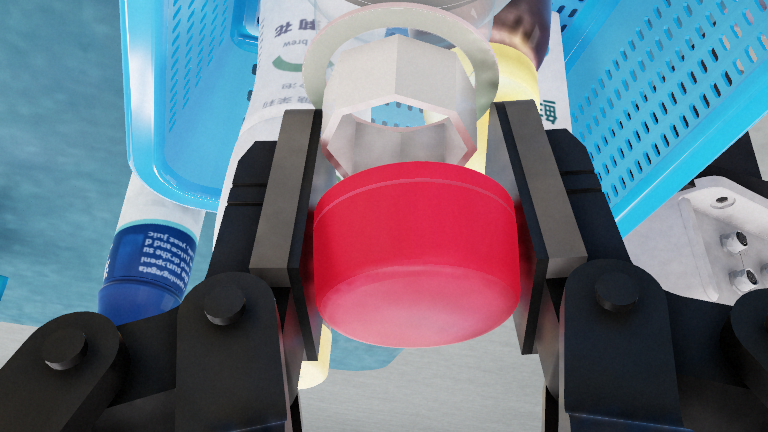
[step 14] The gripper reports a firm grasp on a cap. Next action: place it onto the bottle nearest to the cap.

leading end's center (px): (413, 219)
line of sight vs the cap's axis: 58 degrees
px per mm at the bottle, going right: 6.3
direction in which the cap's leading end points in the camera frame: [-0.02, -0.85, 0.53]
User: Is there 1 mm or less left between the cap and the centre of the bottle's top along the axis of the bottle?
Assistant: no
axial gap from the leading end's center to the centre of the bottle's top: 11 mm
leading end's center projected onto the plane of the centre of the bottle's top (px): (415, 161)
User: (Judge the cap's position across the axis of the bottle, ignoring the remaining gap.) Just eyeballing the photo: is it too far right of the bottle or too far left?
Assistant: It's too far right.
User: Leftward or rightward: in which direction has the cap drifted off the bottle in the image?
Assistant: Rightward
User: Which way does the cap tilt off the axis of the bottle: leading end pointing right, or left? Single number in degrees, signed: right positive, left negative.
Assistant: -4
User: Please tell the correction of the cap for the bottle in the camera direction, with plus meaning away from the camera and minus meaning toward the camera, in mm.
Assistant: -3 mm
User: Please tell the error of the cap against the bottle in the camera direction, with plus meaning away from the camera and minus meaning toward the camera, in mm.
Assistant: +3 mm
